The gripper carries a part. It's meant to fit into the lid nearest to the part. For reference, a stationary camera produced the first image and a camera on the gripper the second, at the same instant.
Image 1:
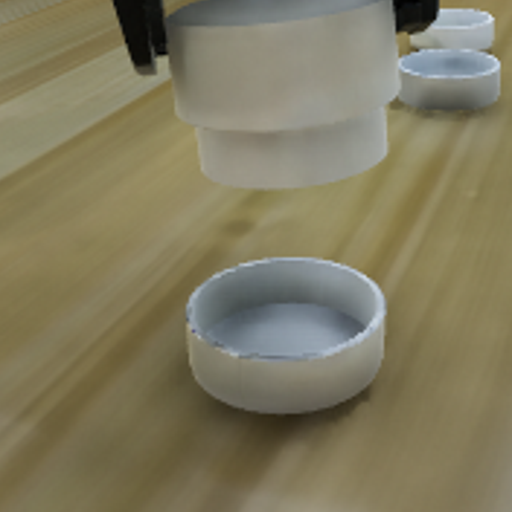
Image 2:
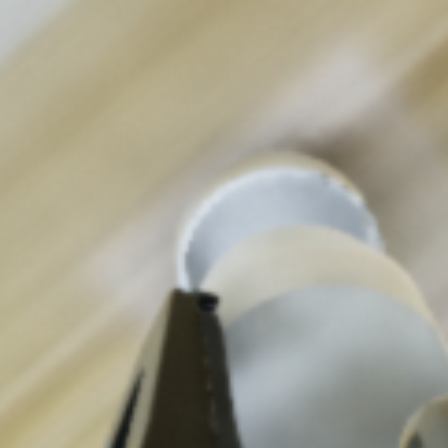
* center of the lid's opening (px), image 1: [285, 303]
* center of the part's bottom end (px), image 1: [293, 155]
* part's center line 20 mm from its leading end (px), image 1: [279, 27]
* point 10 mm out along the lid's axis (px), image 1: [283, 251]
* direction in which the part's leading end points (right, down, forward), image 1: [0.15, 0.96, 0.22]
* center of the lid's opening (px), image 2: [282, 268]
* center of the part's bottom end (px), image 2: [295, 319]
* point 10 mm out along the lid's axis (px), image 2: [289, 290]
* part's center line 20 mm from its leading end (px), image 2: [318, 391]
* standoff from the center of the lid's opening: 28 mm
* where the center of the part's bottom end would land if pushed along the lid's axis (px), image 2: [275, 253]
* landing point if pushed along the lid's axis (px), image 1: [298, 308]
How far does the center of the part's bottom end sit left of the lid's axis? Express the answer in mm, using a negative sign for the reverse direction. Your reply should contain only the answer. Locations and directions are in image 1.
-2
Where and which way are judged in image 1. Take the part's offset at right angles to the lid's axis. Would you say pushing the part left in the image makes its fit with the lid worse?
No
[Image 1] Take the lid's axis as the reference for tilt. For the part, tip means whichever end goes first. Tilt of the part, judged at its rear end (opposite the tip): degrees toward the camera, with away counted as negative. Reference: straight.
-3°
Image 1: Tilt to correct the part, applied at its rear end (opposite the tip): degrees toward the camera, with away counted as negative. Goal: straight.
3°
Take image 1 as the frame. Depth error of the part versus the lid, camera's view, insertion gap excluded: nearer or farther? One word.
nearer
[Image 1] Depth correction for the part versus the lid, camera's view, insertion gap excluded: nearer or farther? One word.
farther
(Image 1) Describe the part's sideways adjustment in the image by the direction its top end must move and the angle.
Right, 3°
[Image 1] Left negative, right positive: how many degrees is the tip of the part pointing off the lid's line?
3°
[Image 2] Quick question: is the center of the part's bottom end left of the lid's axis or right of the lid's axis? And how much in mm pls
0 mm
